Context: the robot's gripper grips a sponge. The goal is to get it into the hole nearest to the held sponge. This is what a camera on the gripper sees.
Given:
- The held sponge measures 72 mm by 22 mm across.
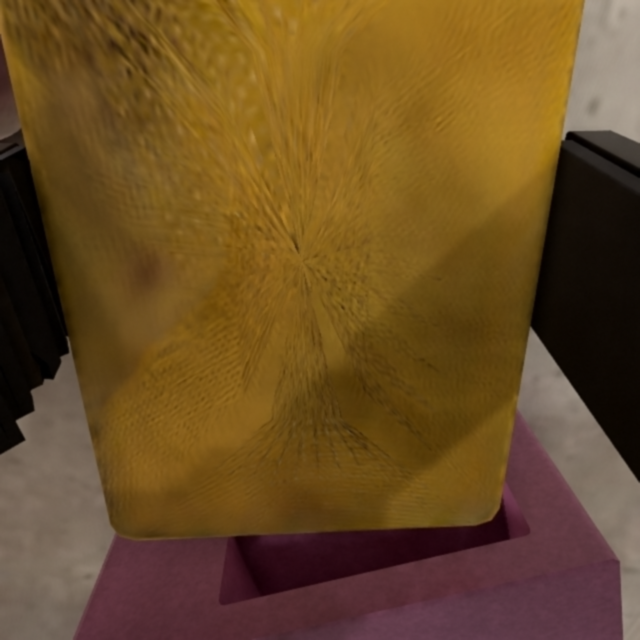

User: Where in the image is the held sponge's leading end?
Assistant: (307, 494)
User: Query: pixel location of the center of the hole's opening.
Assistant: (365, 531)
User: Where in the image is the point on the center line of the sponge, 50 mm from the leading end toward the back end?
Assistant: (301, 259)
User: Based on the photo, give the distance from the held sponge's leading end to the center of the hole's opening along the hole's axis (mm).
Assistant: 25.7 mm
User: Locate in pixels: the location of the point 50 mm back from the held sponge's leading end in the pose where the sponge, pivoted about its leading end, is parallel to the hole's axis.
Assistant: (221, 273)
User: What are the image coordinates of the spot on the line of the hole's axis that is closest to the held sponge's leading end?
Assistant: (338, 450)
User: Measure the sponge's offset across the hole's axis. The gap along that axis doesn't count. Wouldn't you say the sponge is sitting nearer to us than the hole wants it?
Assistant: Yes
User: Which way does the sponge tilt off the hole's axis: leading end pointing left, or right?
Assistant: Left
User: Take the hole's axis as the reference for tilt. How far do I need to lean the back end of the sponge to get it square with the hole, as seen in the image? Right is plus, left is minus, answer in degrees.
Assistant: -15°
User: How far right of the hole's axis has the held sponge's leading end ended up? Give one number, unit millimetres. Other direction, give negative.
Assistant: -9.4
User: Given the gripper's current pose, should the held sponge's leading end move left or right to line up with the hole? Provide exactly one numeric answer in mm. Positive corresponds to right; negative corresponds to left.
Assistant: +9.4
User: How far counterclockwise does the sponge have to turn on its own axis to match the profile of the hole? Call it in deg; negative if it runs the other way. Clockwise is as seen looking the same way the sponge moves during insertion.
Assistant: -1
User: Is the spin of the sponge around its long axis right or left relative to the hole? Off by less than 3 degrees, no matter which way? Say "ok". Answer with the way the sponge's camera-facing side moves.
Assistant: ok
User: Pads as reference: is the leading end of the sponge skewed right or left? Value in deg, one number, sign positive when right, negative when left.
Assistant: 0
